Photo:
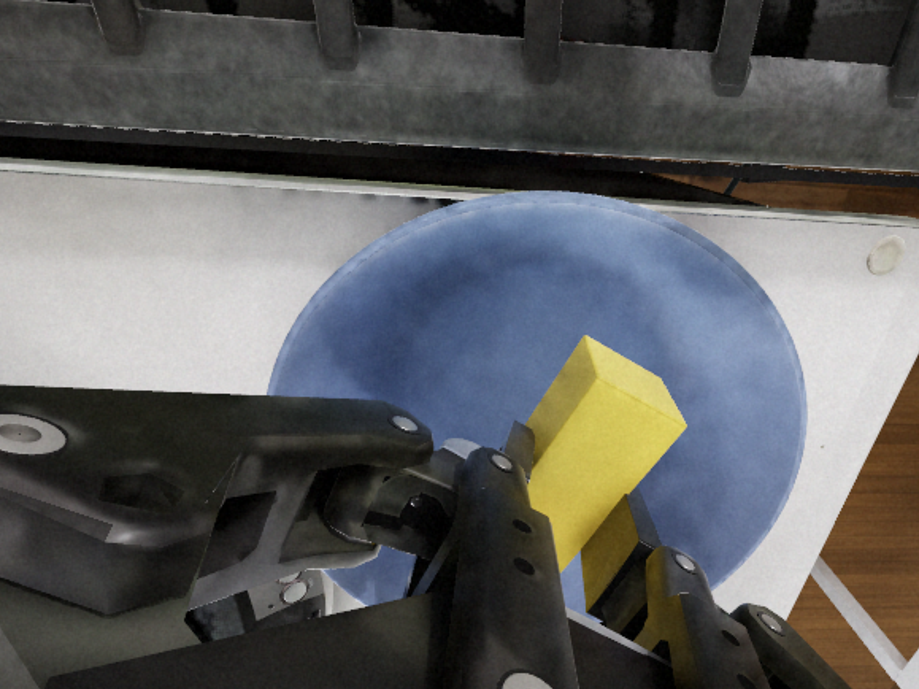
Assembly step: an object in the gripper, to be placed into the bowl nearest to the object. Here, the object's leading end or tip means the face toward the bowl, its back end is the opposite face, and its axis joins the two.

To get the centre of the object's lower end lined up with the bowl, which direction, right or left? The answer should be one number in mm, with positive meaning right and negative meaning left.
-2.3

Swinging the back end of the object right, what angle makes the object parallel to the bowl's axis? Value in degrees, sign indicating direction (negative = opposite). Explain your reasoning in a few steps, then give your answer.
Leading end at (547, 463)
20 mm back along its center line: (551, 505)
If it were straight, that would be at (553, 503)
The difference has a component of 1.9 px left
At about 3.65 px/mm, that's 1.9 / 3.65 = 0.5 mm
Its back end leans asin(0.5 / 20) = 1° that way, so its leading end points right
Answer: 1

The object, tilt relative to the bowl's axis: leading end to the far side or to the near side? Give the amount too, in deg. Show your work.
If it were straight, the object would be seen about 34° from end-on
It's seen about 35° from end-on
Its back end leans 35 - 34 = 1° to the far side, so its leading end points to the near side
Answer: 1° to the near side

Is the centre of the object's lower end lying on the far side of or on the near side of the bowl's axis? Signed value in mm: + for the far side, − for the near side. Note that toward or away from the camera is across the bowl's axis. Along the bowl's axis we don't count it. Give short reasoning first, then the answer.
Leading end at (547, 463), bowl at (542, 485)
Gap along the axis ≈ 3.6 mm
Pushed straight in, it lands at (546, 456)
Its miss has a component of 27.6 px to the near side
Scale that way ≈ 2.57 px/mm
Offset = 27.6 / 2.57 = 10.7 mm
Answer: -10.7

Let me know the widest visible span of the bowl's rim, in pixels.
528

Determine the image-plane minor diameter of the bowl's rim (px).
440

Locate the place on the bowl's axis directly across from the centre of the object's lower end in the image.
(543, 491)
